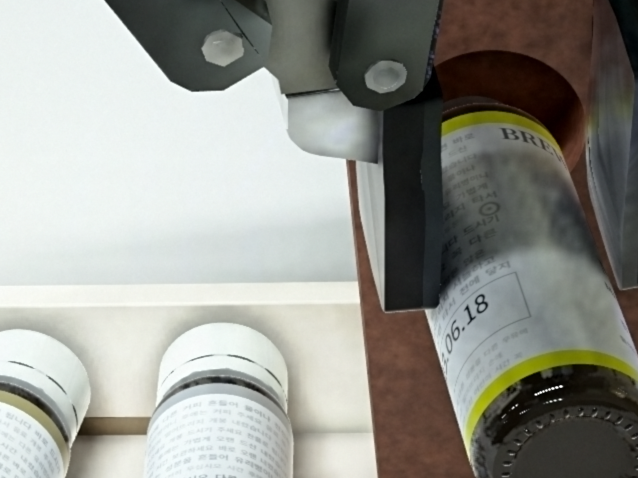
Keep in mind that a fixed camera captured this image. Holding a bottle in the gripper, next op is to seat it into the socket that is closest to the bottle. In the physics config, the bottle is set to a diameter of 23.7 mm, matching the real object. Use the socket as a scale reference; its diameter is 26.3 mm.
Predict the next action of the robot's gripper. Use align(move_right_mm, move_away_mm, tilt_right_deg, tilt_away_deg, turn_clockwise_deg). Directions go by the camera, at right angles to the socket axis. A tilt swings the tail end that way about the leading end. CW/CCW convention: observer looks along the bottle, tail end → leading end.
align(3.5, 1.8, -10, -2, 0)
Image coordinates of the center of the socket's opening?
(491, 130)
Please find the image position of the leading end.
(466, 144)
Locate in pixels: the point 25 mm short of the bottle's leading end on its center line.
(501, 251)
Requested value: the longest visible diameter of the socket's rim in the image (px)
190
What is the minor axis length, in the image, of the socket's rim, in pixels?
158
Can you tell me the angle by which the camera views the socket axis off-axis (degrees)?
33
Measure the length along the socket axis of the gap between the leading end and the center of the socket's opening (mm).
6
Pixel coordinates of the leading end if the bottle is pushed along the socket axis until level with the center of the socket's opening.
(465, 121)
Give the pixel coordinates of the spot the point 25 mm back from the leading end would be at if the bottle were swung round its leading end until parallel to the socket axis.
(469, 249)
